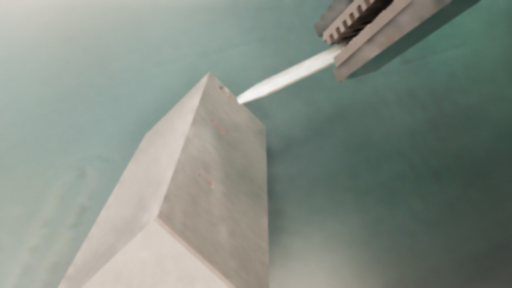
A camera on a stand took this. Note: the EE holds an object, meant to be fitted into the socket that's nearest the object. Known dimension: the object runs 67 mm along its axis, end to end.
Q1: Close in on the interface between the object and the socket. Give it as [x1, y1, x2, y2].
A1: [160, 0, 340, 180]
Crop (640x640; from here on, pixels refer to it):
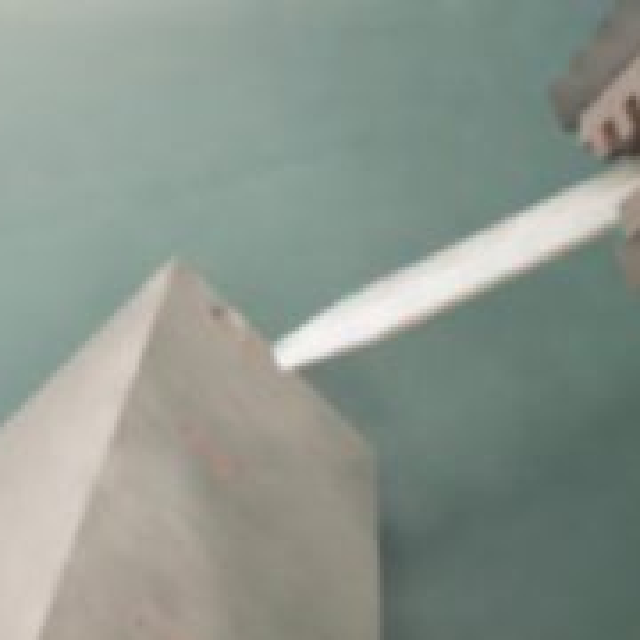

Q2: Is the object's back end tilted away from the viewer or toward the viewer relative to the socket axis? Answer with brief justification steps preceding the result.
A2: If it were straight, the object would be seen about 79° from end-on
It's seen about 72° from end-on
Its back end leans 79 - 72 = 7° toward the viewer, so its leading end points away from the viewer
=> toward

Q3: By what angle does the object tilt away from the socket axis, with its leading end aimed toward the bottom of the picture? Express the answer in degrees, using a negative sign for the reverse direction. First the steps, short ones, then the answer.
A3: Leading end at (280, 358)
30 mm back along its center line: (609, 200)
If it were straight, that would be at (548, 101)
The difference has a component of 113.1 px toward the bottom of the picture
At about 12.74 px/mm, that's 113.1 / 12.74 = 8.9 mm
Its back end leans asin(8.9 / 30) = 17° that way, so its leading end points toward the top of the picture
=> -17
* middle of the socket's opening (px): (208, 451)
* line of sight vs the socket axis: 76°
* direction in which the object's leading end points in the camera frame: [-0.86, 0.39, 0.32]
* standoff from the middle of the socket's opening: 9.7 mm
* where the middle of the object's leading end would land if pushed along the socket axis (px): (197, 437)
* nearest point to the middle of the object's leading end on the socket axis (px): (291, 372)
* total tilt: 19°
